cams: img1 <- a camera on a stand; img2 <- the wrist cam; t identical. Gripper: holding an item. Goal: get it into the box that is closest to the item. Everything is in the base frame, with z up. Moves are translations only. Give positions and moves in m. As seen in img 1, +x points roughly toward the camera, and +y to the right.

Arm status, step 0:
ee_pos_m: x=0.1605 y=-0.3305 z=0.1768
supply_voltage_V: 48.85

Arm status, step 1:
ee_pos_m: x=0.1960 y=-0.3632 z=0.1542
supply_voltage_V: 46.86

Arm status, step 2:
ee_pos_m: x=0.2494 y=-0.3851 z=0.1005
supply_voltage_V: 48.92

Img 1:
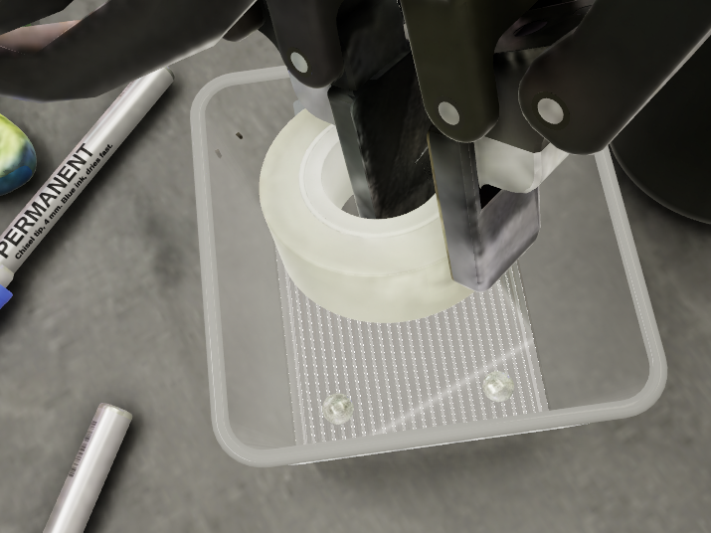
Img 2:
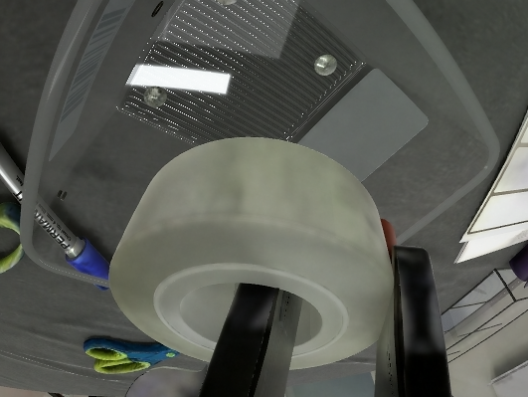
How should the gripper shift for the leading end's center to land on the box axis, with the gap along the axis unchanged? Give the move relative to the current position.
x=-0.0031 y=0.0031 z=0.0000
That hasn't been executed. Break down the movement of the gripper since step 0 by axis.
x=0.0889 y=-0.0546 z=-0.0763
